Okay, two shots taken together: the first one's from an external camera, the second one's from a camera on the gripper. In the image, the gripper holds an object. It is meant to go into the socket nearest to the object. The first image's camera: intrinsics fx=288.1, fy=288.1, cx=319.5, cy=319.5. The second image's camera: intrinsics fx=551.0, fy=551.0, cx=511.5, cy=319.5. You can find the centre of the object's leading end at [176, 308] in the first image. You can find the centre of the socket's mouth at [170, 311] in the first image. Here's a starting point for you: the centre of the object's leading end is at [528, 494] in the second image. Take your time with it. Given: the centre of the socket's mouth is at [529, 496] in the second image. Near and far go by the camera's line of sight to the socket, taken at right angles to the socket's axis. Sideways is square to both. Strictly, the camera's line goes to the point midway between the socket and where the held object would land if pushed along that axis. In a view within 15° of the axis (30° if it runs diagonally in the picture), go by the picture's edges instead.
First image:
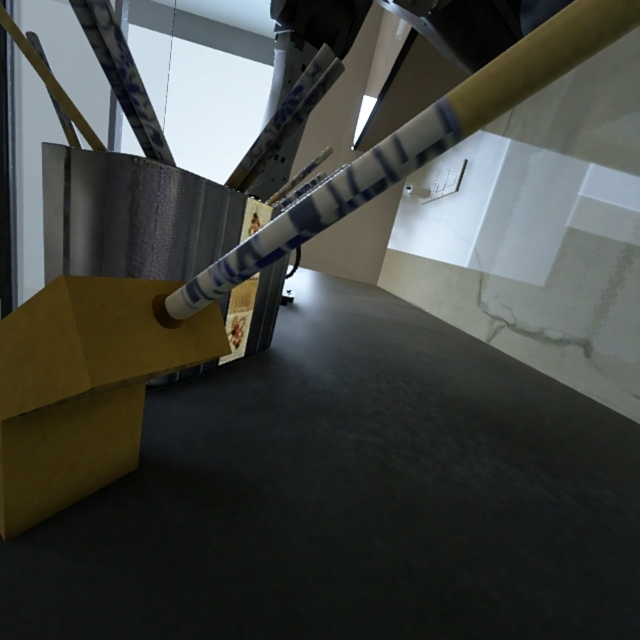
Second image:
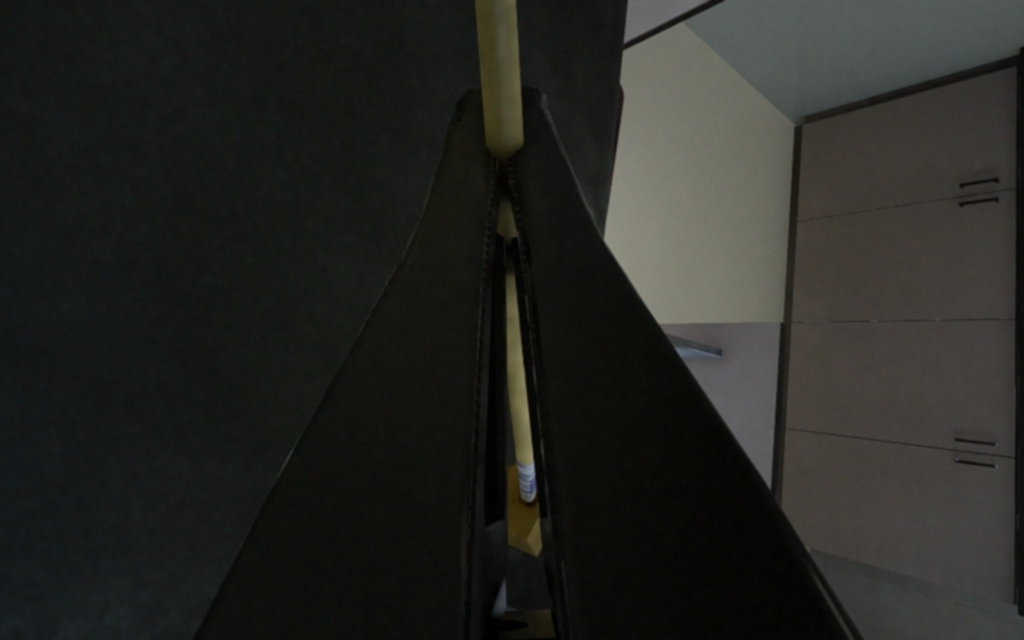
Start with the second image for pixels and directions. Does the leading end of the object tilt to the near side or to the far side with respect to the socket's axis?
Far side
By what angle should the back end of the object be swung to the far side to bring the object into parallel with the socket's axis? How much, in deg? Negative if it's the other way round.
+6
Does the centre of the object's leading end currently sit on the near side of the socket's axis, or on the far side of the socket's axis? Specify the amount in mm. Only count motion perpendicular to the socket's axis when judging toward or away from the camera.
0 mm
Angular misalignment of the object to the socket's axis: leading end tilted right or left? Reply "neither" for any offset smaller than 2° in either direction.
Left
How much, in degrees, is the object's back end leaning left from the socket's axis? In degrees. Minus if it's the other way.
-4
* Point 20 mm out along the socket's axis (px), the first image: [224, 285]
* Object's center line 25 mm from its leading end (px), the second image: [527, 483]
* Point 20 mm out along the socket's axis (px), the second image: [524, 485]
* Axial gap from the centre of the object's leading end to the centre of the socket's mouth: 3 mm
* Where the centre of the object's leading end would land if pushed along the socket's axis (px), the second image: [528, 496]
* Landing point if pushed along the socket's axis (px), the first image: [170, 311]
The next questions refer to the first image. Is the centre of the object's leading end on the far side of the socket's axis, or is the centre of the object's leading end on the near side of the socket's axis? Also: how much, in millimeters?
0 mm
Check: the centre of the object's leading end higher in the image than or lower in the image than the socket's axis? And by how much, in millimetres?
0 mm
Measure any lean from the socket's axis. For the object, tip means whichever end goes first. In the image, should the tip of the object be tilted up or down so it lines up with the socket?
up
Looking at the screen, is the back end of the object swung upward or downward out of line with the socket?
upward
